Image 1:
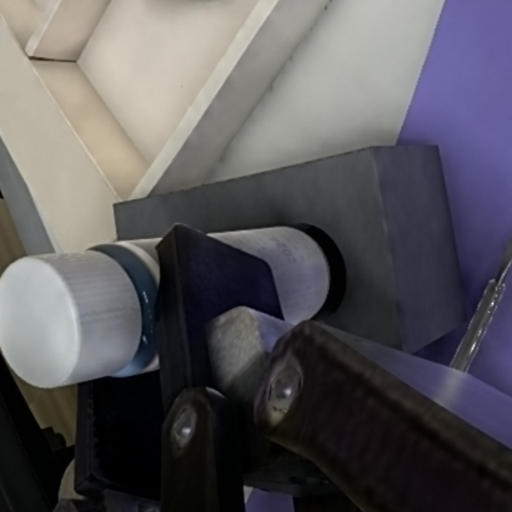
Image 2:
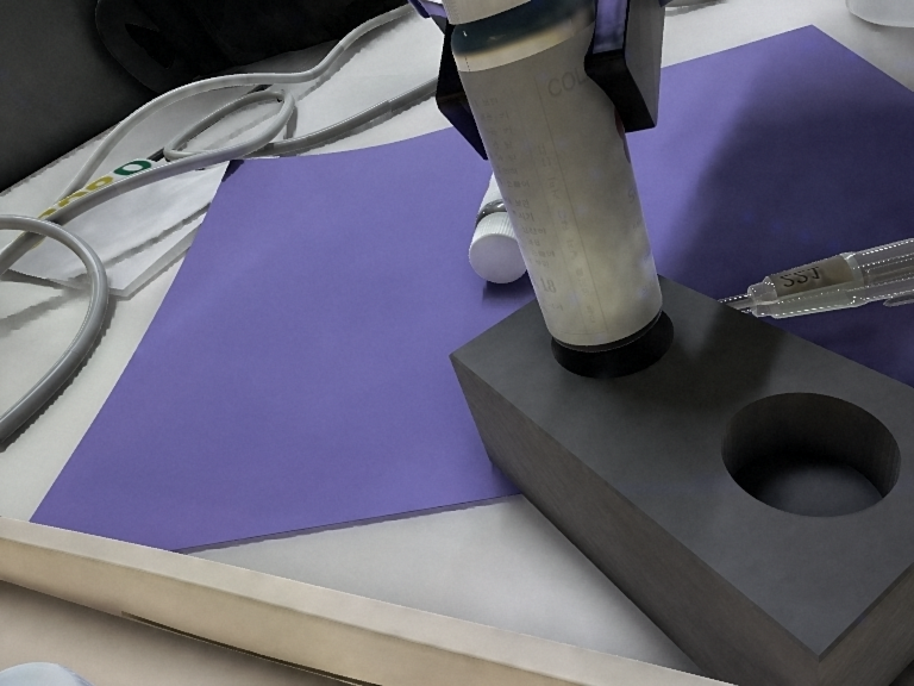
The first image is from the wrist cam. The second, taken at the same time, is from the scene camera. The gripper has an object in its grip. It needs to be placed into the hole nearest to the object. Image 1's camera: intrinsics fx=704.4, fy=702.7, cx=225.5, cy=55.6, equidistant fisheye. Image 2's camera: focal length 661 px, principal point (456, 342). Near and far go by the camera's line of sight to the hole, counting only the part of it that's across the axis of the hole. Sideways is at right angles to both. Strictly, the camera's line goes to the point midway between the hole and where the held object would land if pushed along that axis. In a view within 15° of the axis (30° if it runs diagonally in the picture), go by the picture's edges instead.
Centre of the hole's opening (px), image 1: (301, 274)
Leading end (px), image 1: (289, 275)
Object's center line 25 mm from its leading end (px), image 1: (229, 288)
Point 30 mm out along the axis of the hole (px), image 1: (220, 293)
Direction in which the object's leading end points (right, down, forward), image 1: [0.57, 0.15, 0.80]
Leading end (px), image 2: (605, 319)
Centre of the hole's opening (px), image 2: (610, 336)
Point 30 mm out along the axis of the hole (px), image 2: (588, 214)
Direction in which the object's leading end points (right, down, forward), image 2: [0.35, 0.77, 0.53]
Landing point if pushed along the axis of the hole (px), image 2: (609, 337)
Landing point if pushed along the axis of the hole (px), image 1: (300, 272)
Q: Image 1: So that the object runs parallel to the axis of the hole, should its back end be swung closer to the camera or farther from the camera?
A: Farther
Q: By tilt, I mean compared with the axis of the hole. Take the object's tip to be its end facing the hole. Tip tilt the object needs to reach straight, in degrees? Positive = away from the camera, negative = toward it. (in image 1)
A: -6°
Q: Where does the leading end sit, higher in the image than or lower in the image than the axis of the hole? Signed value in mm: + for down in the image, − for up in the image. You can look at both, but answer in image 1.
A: -0.5
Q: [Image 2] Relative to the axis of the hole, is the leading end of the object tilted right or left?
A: Right
